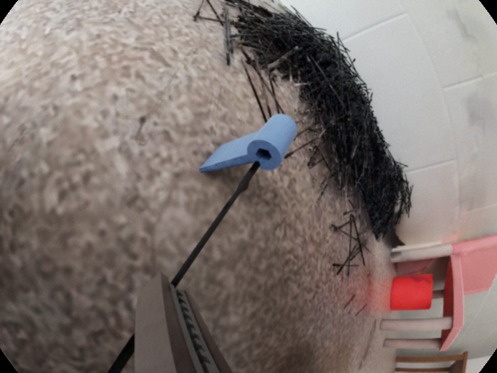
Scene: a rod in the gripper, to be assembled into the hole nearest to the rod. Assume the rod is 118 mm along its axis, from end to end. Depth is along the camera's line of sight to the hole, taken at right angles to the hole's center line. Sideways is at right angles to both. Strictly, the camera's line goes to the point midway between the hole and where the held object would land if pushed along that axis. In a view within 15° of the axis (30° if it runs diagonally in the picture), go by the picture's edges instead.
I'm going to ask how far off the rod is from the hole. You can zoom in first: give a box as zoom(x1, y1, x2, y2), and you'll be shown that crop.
zoom(210, 120, 310, 220)
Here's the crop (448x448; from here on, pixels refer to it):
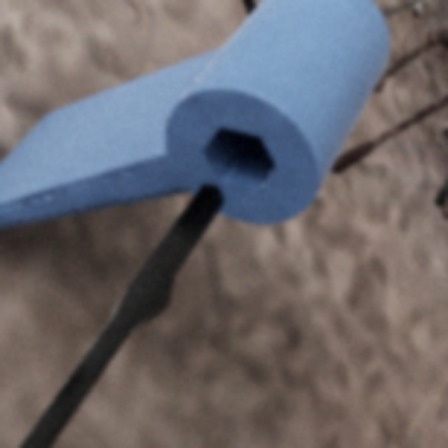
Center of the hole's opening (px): (239, 159)
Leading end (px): (215, 192)
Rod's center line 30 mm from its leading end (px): (99, 355)
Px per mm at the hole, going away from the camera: 6.0
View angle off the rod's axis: 42 deg
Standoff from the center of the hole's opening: 2.5 mm
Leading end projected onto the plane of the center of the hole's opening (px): (223, 180)
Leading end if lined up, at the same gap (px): (231, 171)

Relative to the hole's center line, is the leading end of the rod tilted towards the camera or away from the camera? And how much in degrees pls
Away, 4 deg

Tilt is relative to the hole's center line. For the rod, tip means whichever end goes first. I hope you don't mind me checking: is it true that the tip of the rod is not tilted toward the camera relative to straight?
Yes

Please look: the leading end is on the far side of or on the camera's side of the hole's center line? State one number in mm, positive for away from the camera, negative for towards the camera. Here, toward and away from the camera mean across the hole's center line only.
+4.5
